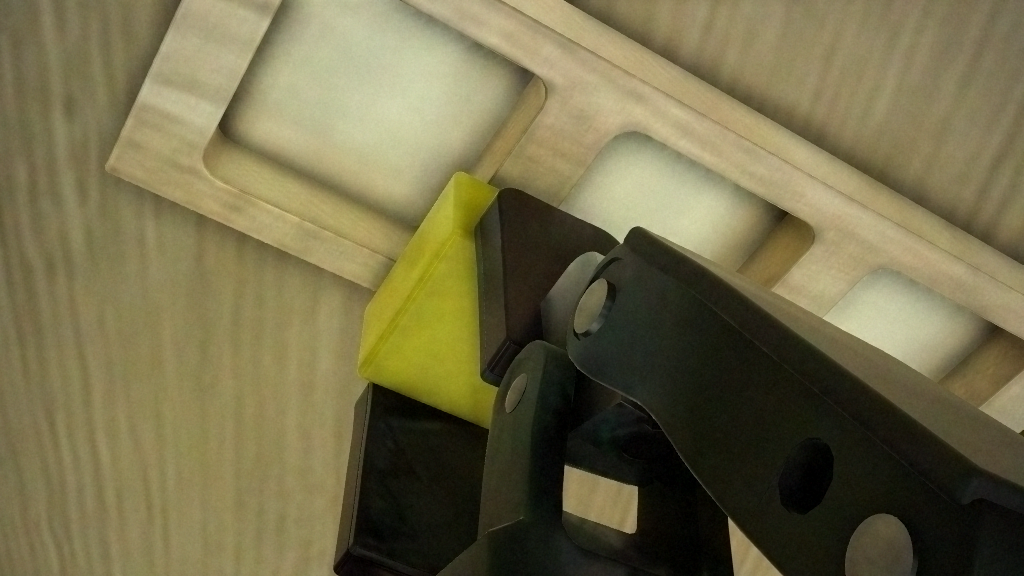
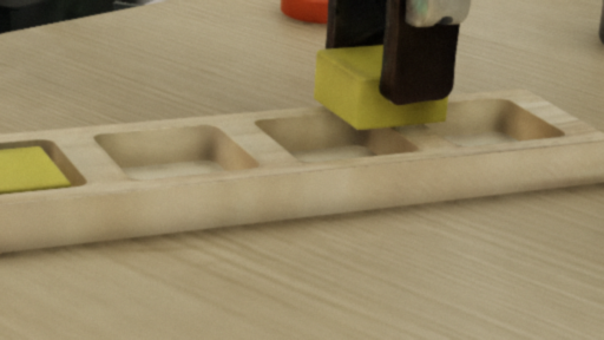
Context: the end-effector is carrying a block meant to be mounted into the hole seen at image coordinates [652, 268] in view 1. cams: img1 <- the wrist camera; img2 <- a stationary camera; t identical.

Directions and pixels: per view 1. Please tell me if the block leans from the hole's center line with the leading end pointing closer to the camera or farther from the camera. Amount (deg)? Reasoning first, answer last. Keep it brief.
If it were straight, the block would be seen about 38° from end-on
It's seen about 37° from end-on
Its rear end leans 38 - 37 = 1° closer to the camera, so its leading end points farther from the camera
Answer: 1° farther
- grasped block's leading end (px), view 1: (493, 280)
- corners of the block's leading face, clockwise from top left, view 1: (457, 166), (628, 249), (524, 378), (363, 309)
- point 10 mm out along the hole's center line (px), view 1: (660, 307)
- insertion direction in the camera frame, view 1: [-0.03, -0.61, 0.79]
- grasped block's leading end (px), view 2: (378, 111)
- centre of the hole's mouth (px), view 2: (335, 135)
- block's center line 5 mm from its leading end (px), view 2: (380, 95)
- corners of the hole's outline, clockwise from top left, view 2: (250, 119), (365, 109), (424, 150), (302, 163)
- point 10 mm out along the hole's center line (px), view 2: (337, 103)
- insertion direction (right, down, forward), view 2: [-0.05, 0.94, 0.34]
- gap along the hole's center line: 1.1 mm
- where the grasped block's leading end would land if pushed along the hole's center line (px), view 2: (378, 114)
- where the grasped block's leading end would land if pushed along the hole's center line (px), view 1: (493, 276)
